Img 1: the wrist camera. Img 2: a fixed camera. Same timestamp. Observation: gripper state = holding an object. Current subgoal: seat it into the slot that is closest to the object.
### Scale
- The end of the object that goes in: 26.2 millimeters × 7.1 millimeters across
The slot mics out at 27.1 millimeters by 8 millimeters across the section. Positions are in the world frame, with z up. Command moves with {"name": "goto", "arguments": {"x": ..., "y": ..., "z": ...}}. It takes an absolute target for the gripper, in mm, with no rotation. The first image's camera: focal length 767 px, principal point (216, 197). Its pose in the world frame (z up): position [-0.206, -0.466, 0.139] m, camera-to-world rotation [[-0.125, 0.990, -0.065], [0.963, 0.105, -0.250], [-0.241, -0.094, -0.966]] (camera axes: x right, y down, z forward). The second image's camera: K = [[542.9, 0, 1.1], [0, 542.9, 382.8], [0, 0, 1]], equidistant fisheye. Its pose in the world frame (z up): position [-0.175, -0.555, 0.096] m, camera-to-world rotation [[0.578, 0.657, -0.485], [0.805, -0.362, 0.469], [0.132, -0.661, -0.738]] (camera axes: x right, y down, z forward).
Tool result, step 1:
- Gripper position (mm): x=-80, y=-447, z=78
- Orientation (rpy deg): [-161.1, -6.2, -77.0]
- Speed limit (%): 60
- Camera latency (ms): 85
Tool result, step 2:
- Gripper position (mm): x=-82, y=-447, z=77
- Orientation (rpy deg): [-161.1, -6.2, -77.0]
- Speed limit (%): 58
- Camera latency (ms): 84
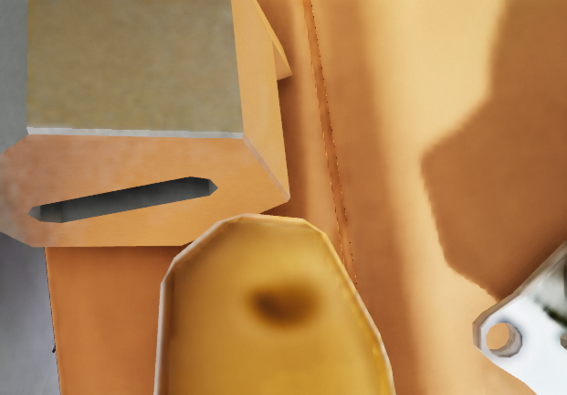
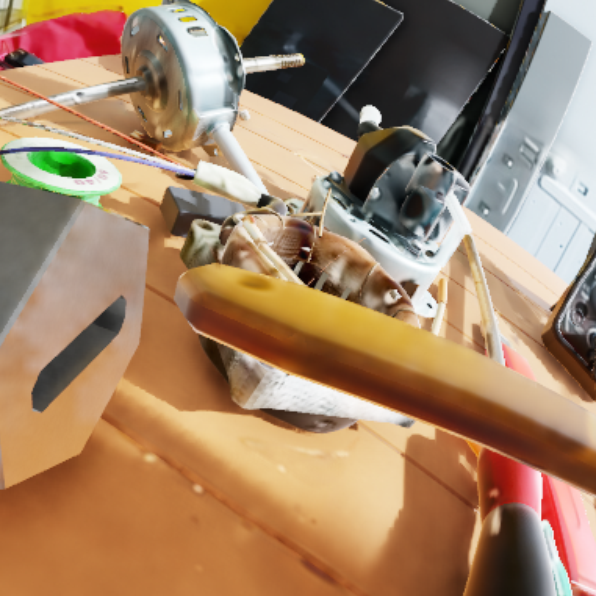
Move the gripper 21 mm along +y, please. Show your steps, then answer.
Now at x=-82, y=-447, z=77
Move by x=0, y=21, z=0
x: -82 + 0 = -82
y: -447 + 21 = -426
z: 77 + 0 = 77
So: {"name": "goto", "arguments": {"x": -82, "y": -426, "z": 77}}
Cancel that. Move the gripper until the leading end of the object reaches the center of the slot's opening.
{"name": "goto", "arguments": {"x": -82, "y": -467, "z": 70}}
